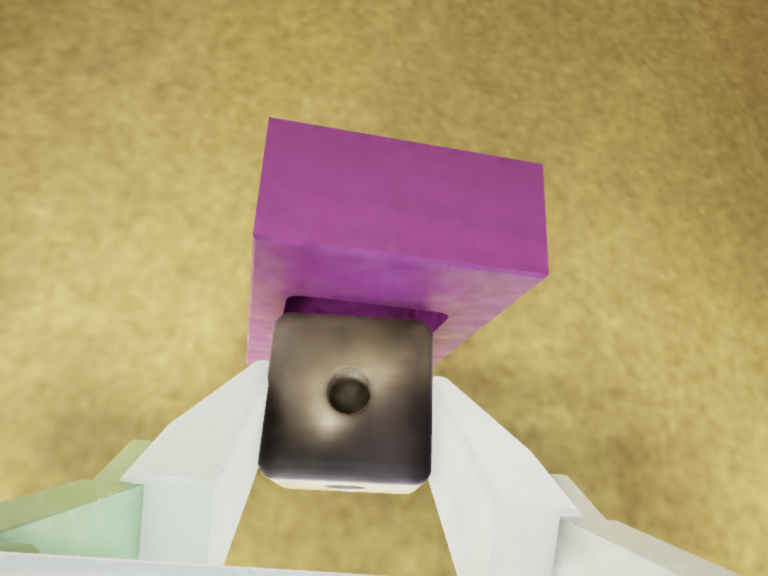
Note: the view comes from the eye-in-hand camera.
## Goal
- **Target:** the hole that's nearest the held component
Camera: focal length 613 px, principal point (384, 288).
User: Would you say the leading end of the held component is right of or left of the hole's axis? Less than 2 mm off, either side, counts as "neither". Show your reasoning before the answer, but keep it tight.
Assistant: Leading end at (355, 335), hole at (357, 328)
Gap along the axis ≈ 2.5 mm
Pushed straight in, it lands at (355, 325)
Its miss has a component of 1.8 px left
Scale that way ≈ 4.1 px/mm
Offset = 1.8 / 4.1 = 0.4 mm
=> neither
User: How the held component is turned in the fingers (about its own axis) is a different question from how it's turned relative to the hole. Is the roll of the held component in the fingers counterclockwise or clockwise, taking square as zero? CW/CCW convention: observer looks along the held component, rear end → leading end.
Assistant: counterclockwise
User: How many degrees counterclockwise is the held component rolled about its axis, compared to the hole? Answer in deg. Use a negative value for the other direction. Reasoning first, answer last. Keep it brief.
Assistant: Across its leading end, its midline runs from (285, 331) to (424, 339)
Matched to the hole, that would run from (284, 327) to (422, 342)
So it's rolled about 11° counterclockwise
=> 11
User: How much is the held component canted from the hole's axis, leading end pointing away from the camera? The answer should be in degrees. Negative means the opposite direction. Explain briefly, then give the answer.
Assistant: If it were straight, the held component would be seen about 73° from end-on
It's seen about 73° from end-on
Its rear end leans 73 - 73 = 0°
=> 0
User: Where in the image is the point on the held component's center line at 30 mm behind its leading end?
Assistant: (346, 464)
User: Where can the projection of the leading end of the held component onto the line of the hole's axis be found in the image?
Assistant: (356, 337)
